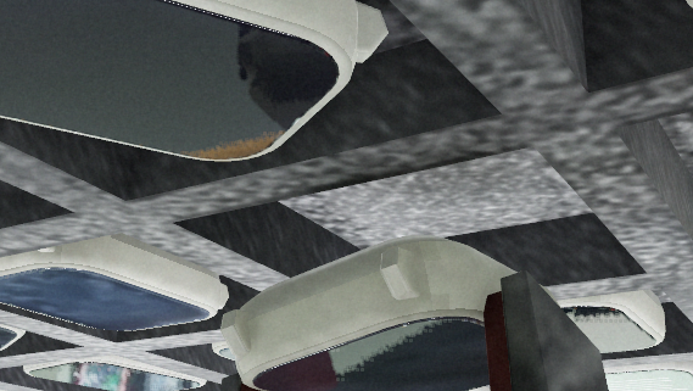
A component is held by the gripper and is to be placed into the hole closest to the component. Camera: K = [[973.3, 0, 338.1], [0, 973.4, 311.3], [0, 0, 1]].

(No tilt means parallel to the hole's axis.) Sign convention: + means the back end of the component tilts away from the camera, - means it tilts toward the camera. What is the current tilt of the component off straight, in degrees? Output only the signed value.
-2.8

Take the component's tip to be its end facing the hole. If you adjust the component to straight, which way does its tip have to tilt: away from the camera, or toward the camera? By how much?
Toward the camera, 2.8 degrees

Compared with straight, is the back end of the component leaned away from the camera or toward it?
Toward the camera

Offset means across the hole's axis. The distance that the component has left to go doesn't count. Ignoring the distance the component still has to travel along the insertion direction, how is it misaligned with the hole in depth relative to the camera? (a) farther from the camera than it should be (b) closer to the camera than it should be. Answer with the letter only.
b

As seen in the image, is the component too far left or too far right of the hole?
Too far left

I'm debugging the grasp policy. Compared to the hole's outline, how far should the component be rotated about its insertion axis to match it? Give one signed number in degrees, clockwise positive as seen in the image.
1.9°

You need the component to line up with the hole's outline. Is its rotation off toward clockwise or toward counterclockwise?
It's off toward counterclockwise.

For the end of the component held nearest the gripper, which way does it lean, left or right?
right

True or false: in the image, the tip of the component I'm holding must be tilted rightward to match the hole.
True

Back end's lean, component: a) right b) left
a
